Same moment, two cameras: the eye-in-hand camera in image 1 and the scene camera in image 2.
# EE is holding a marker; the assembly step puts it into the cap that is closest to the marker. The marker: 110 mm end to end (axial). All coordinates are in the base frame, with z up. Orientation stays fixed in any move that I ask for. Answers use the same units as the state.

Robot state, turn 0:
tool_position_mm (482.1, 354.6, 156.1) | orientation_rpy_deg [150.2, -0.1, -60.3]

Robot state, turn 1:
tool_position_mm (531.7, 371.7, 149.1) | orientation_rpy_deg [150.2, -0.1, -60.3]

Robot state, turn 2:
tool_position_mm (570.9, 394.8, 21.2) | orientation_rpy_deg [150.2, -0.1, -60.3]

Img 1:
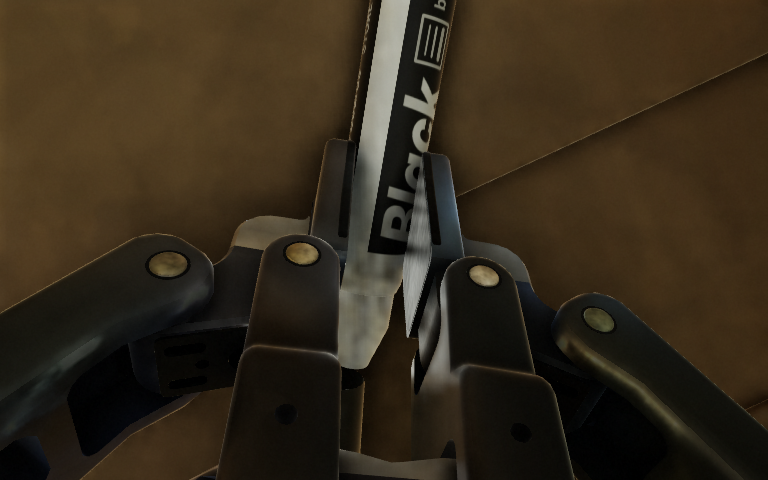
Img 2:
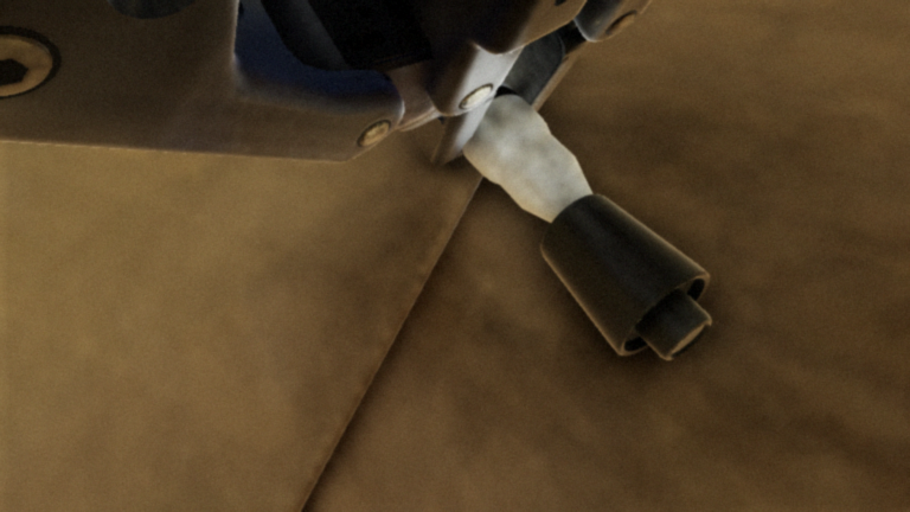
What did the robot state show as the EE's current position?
(570.9, 394.8, 21.2)
